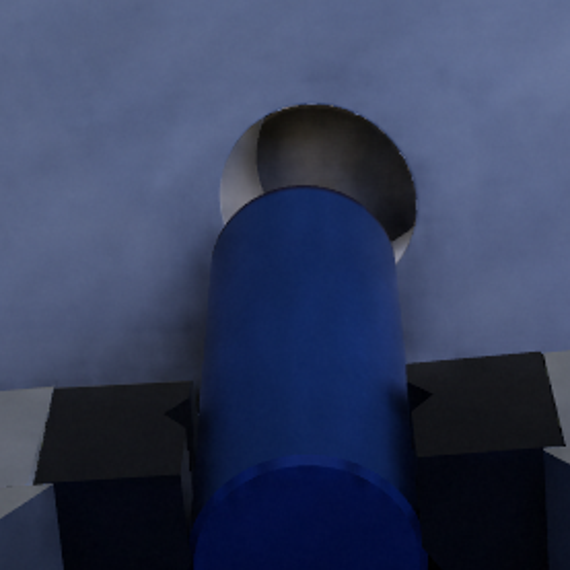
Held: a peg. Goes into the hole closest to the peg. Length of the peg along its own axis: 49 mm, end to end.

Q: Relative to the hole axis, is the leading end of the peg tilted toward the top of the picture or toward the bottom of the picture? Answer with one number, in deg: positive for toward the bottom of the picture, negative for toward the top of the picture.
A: -5
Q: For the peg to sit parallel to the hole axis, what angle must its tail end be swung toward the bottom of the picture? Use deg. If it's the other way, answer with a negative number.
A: -5
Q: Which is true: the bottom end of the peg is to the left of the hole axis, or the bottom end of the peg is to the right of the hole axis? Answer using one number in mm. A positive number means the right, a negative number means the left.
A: -0.1
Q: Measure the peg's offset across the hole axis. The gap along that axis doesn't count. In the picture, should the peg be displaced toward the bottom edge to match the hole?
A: No
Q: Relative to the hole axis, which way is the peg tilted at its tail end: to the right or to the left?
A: right
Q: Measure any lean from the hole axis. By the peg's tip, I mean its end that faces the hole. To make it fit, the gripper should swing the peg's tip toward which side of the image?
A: Right
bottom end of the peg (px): [303, 269]
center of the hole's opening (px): [317, 202]
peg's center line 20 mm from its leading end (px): [304, 371]
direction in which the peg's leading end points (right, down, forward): [-0.03, -0.32, 0.95]
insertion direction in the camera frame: [0.18, -0.23, 0.95]
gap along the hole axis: 5.5 mm
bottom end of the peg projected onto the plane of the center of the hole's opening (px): [316, 250]
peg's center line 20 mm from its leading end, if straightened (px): [249, 348]
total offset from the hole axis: 4.4 mm
